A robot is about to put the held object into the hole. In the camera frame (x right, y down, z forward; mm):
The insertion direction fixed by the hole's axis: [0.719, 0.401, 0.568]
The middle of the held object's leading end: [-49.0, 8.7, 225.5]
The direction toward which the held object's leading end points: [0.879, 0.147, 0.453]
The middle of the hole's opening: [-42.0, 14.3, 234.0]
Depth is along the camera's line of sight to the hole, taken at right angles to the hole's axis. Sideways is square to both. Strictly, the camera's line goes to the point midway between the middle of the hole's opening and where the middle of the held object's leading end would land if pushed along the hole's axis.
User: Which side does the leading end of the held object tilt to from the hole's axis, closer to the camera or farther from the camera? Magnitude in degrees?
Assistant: Closer, 8.8°
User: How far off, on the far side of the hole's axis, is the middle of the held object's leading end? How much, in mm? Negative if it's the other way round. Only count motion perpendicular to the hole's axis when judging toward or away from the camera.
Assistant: -2.2
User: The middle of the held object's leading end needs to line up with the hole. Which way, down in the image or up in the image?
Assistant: Down
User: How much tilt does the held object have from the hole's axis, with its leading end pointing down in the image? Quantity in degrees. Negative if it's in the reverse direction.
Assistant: -16.3
